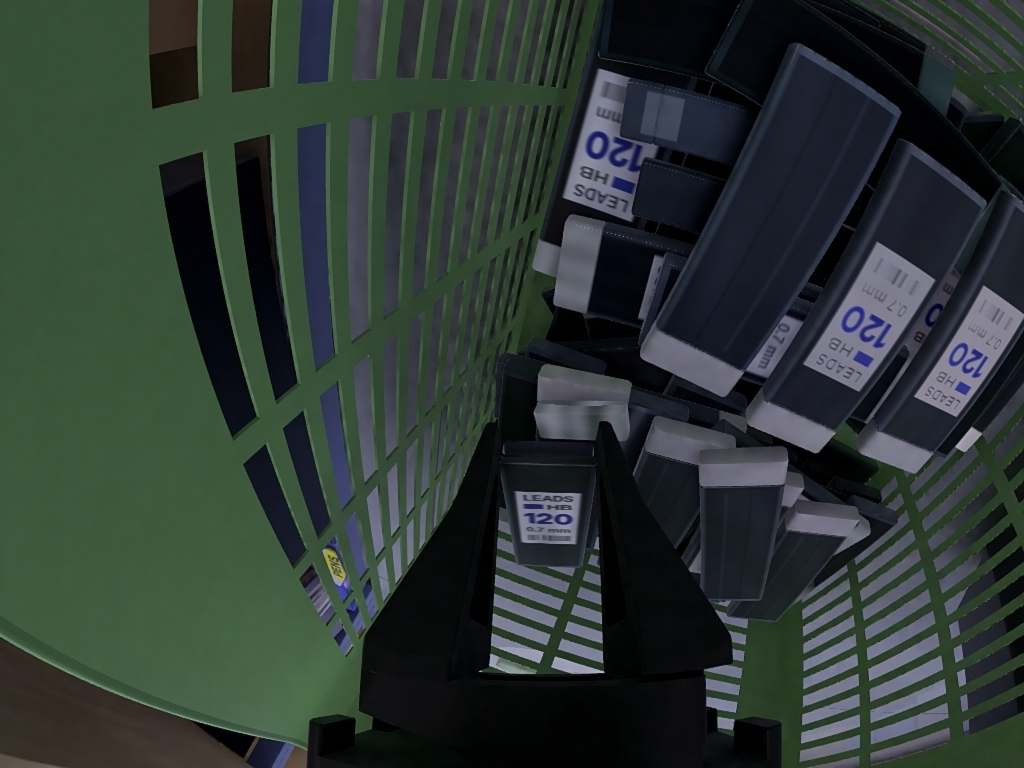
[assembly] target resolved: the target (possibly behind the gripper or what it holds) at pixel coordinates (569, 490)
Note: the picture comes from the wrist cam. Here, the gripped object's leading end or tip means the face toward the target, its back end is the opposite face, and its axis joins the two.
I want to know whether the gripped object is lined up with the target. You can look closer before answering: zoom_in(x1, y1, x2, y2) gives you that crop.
zoom_in(390, 290, 700, 600)
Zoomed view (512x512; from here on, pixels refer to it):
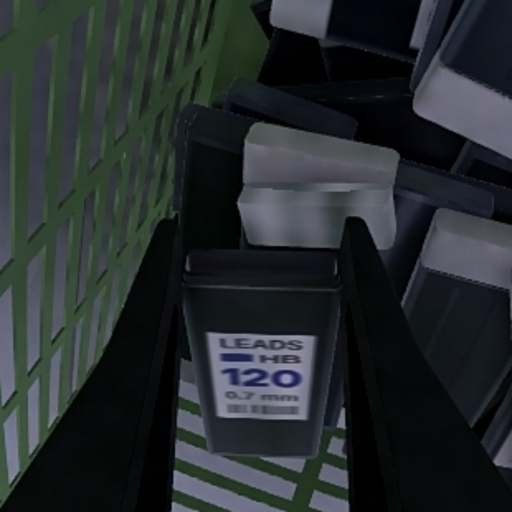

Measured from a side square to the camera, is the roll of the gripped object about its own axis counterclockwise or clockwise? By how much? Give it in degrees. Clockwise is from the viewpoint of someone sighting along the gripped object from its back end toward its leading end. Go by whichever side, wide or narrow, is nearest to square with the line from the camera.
2° counterclockwise

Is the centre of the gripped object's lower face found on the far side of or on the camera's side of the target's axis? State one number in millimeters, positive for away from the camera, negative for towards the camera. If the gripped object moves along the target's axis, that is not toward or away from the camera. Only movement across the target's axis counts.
-1.1

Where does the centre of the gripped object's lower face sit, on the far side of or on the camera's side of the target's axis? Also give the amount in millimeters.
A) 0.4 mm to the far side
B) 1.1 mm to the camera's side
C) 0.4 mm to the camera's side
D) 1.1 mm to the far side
B

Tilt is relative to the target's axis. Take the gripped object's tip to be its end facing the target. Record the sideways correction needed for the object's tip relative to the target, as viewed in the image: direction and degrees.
Right, 14°

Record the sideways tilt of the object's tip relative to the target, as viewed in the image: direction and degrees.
Left, 14°

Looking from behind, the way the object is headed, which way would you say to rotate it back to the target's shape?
Clockwise.

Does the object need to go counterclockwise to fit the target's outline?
No

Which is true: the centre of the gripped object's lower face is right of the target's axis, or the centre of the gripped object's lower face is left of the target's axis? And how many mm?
5.5 mm left

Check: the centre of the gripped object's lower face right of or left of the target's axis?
left

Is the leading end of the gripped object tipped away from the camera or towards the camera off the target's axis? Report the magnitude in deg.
5° towards

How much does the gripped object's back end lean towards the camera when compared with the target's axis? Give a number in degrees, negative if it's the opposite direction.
-5

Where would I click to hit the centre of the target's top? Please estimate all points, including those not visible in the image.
(296, 331)

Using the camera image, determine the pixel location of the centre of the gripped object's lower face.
(263, 359)

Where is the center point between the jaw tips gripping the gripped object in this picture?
(261, 232)

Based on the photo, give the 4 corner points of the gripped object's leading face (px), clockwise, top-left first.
(181, 244), (343, 248), (318, 434), (210, 429)

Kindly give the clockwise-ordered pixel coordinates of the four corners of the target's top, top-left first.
(240, 189), (386, 221), (335, 433), (231, 406)

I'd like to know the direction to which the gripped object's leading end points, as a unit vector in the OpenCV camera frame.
[0.09, -0.72, 0.69]

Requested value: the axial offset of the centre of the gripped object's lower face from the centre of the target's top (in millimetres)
12.0

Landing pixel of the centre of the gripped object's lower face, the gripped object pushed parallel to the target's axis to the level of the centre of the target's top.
(276, 322)
